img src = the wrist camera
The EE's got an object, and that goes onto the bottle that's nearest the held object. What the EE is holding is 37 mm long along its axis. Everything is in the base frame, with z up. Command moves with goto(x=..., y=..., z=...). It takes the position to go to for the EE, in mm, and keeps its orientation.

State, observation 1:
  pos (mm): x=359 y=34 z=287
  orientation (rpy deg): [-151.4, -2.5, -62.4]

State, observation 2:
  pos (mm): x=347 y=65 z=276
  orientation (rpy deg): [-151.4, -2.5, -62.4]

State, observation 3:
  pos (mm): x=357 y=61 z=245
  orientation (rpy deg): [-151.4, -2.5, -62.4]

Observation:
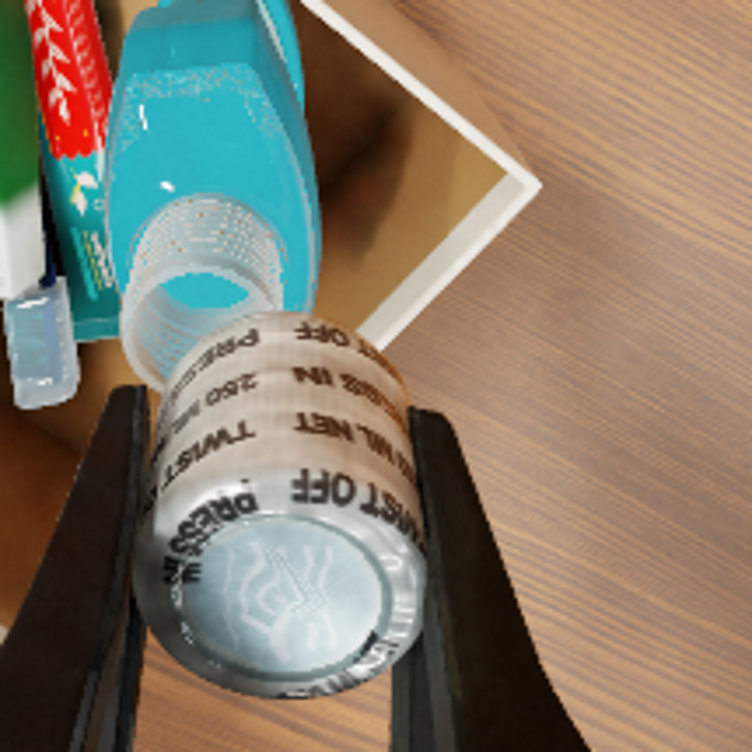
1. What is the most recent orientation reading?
[-151.4, -2.5, -62.4]

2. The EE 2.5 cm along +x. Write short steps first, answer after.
Now at x=357 y=61 z=245
Move by x=25 y=0 z=0
x: 357 + 25 = 382
y: 61 + 0 = 61
z: 245 + 0 = 245
So: goto(x=382, y=61, z=245)

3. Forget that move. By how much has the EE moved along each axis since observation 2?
x=10 y=-4 z=-31
